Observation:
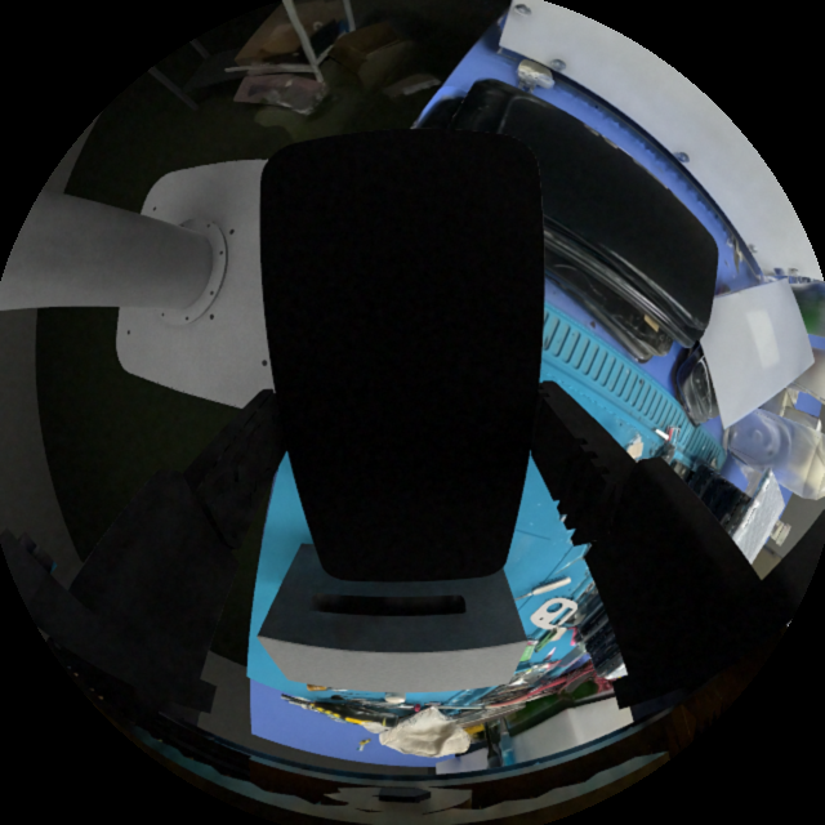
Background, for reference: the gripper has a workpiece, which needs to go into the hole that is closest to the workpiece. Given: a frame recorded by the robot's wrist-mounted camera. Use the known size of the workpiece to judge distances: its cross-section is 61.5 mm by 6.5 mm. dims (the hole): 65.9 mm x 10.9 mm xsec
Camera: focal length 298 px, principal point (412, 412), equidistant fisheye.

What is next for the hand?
Tilt the workpiece's back end 7° to the far side, pivoting on its leading end. Move the workpiece 11.8 mm left and 8.4 mm to the far side. Then slide it straight in.
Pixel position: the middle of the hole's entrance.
(385, 606)
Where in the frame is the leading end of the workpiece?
(414, 576)
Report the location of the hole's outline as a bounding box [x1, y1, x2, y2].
[309, 594, 465, 616]
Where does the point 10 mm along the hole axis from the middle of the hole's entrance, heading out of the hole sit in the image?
(383, 591)
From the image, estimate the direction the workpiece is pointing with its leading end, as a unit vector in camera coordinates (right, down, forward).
[0.03, 0.93, 0.37]
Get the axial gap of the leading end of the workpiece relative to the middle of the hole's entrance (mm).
26.1 mm
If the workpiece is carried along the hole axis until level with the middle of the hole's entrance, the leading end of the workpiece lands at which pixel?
(416, 618)
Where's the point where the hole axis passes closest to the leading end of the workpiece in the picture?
(379, 563)
